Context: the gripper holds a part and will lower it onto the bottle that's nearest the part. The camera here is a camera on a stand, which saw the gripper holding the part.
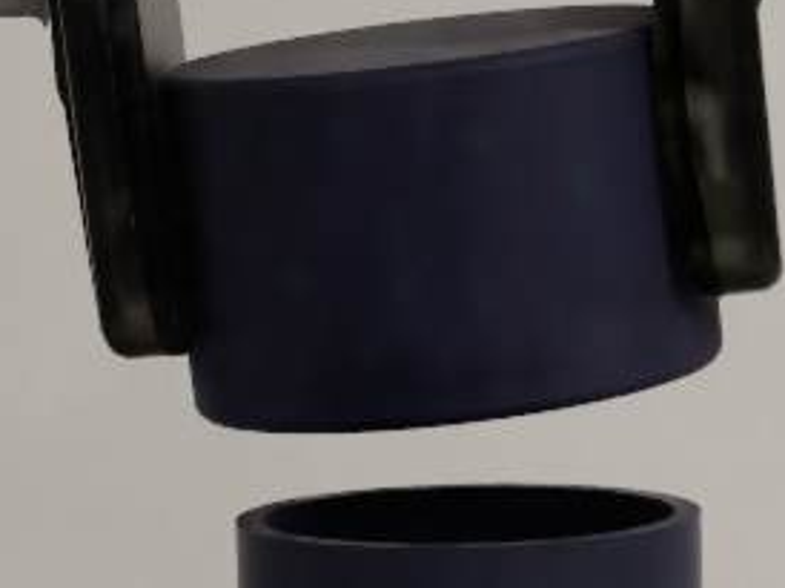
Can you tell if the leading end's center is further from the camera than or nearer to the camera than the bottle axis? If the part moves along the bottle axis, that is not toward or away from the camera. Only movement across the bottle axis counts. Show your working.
Leading end at (459, 384), bottle at (467, 513)
Gap along the axis ≈ 9.0 mm
Pushed straight on, it lands at (462, 496)
Its miss has a component of 17.3 px further from the camera
Scale that way ≈ 1.68 px/mm
Offset = 17.3 / 1.68 = 10.3 mm
Answer: Further
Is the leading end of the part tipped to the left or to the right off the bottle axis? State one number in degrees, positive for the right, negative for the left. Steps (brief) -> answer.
Leading end at (459, 384)
20 mm back along its center line: (430, 134)
If it were straight, that would be at (453, 132)
The difference has a component of 23.3 px to the left
At about 12.67 px/mm, that's 23.3 / 12.67 = 1.8 mm
Its back end leans asin(1.8 / 20) = 5° that way, so its leading end points to the right
Answer: 5
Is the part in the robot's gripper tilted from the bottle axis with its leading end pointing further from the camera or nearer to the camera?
Further
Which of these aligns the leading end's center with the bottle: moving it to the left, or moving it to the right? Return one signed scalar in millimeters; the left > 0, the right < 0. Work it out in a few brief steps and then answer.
Leading end at (459, 384), bottle at (467, 513)
Gap along the axis ≈ 9.0 mm
Pushed straight on, it lands at (462, 496)
Its miss has a component of 5.3 px to the left
Scale that way ≈ 12.64 px/mm
Offset = 5.3 / 12.64 = 0.4 mm
Answer: -0.4
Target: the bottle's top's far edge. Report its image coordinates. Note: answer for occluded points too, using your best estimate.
(467, 483)
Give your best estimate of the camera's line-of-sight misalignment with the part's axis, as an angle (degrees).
81°
